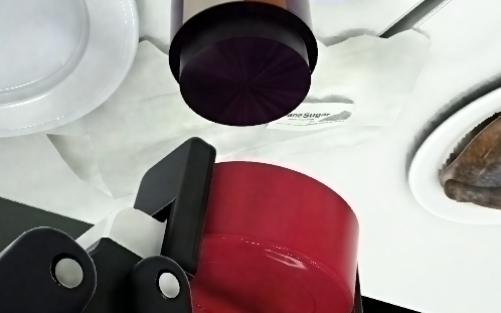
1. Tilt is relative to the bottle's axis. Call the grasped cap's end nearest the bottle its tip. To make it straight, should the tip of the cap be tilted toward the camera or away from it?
The tip should be tilted 2° toward the camera.
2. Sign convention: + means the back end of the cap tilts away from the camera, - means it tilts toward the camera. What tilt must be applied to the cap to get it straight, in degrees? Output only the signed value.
+2
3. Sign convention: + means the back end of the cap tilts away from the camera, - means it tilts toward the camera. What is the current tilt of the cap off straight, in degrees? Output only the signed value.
-2
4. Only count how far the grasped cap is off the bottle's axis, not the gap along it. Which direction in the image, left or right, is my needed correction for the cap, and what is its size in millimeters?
Left, 2 mm
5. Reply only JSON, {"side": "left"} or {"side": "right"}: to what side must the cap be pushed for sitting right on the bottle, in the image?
{"side": "left"}
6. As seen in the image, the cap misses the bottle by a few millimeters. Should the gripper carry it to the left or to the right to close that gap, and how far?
To the left, 2 mm
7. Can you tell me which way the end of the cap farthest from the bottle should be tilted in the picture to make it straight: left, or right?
Right
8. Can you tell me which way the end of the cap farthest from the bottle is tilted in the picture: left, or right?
Left
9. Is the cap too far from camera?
No
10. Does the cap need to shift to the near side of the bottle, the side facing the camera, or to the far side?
far
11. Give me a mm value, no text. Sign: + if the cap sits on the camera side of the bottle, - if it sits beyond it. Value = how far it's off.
2
